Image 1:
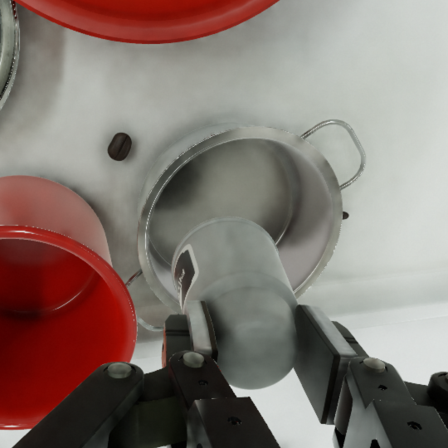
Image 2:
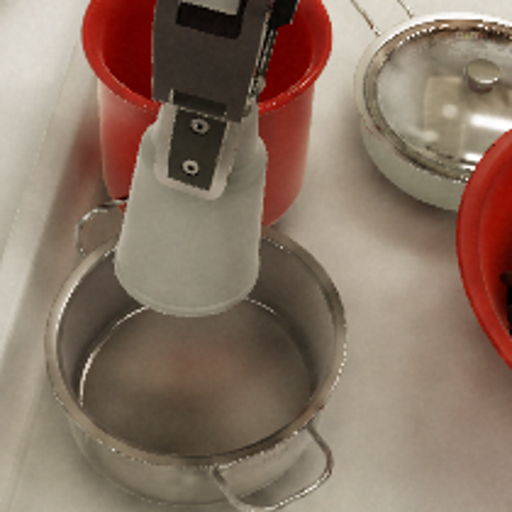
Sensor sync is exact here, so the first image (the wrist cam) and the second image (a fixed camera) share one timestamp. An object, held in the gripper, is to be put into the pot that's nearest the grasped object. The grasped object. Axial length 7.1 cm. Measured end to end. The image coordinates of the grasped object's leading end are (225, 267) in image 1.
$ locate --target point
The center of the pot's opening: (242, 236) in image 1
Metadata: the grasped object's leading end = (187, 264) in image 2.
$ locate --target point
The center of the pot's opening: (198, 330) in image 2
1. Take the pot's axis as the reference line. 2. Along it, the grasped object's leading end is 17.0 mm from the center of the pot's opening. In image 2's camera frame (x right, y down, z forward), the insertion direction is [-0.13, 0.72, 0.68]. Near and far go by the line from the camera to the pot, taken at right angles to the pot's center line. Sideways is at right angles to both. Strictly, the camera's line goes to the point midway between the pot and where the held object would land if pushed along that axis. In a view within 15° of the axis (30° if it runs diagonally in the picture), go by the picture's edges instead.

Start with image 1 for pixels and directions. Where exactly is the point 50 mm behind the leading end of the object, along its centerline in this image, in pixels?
(244, 324)

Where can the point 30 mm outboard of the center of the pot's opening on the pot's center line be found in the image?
(266, 264)

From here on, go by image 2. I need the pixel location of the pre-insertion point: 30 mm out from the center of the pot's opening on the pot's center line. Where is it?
(199, 276)

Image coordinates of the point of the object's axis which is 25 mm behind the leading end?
(195, 208)

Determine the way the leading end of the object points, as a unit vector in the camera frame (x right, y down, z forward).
[-0.21, 0.81, 0.55]

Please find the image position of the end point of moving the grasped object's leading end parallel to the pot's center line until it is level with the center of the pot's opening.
(186, 294)

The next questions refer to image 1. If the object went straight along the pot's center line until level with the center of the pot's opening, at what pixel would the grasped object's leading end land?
(214, 251)

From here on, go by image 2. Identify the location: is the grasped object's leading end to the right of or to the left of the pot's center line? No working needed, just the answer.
Left

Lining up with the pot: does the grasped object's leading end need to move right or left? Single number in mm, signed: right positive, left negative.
4.2

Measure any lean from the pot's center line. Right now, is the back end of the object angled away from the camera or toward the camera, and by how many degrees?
Away from the camera, 9 degrees

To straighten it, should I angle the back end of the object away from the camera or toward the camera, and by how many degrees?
Toward the camera, 9 degrees

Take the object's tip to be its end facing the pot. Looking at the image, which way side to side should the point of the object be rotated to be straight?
Right

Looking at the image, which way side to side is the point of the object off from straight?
Left

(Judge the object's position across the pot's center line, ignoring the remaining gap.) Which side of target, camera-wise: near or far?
Far.

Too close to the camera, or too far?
Too far.
